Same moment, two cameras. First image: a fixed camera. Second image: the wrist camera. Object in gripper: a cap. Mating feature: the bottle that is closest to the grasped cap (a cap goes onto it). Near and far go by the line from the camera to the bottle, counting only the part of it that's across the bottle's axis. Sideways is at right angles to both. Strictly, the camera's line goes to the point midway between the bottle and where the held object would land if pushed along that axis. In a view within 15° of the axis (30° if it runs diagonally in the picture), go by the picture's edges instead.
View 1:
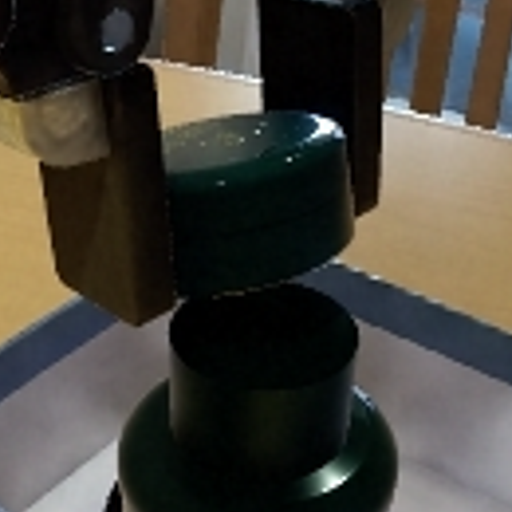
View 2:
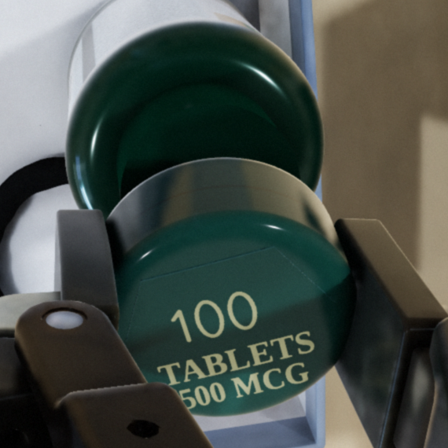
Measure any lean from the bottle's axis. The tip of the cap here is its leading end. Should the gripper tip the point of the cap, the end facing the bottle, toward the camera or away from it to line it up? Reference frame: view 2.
Away from it
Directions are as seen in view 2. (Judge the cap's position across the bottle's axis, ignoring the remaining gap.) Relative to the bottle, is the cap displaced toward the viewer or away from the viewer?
Away from the viewer
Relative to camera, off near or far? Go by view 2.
Far
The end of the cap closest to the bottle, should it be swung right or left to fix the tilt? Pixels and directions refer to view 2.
It should be swung left.
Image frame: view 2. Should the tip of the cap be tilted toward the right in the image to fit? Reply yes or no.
no
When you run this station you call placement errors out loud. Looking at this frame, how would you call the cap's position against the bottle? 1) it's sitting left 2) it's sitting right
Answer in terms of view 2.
1
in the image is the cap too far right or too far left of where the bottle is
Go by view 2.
too far left
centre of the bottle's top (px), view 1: (264, 330)
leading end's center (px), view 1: (233, 248)
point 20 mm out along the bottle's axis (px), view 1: (269, 222)
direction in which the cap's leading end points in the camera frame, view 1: [0.15, 0.88, 0.44]
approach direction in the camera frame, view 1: [-0.05, 0.80, 0.60]
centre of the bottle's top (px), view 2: (210, 193)
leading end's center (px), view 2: (213, 259)
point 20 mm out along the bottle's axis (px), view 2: (225, 230)
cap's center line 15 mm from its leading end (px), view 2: (224, 316)
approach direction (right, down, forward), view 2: [0.01, -0.37, 0.93]
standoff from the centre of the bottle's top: 11.9 mm
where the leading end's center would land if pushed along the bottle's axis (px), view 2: (205, 235)
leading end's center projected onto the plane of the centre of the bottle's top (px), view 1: (232, 309)
